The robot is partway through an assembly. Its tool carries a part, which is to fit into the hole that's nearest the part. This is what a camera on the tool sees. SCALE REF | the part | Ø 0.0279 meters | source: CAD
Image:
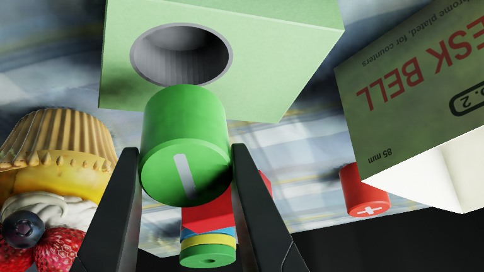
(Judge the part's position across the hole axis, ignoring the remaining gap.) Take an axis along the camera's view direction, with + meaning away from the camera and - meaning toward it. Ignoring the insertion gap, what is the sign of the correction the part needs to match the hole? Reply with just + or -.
-

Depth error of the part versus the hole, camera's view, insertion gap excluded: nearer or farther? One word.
farther

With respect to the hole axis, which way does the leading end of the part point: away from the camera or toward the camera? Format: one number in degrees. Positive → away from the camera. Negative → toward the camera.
22

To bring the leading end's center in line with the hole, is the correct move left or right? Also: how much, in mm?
0.2 mm left

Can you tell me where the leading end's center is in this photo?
(184, 117)

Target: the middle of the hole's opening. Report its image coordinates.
(182, 59)

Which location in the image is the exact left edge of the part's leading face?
(143, 118)

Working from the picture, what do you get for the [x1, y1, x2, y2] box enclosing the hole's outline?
[133, 26, 228, 86]

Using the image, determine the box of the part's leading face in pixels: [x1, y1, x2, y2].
[143, 82, 225, 147]

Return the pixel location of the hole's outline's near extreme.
(180, 25)

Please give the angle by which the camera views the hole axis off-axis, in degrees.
51

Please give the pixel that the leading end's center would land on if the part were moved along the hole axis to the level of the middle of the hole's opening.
(183, 80)

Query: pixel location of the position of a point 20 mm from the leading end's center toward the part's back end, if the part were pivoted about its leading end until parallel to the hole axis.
(186, 169)

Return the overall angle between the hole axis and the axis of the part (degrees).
22
